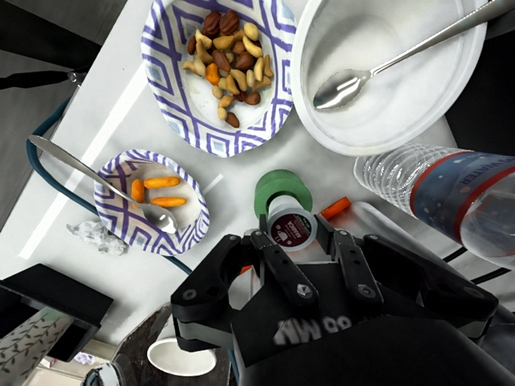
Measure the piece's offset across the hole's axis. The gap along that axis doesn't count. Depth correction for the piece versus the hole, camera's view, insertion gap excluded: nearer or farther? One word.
farther
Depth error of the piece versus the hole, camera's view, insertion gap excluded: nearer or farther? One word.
nearer
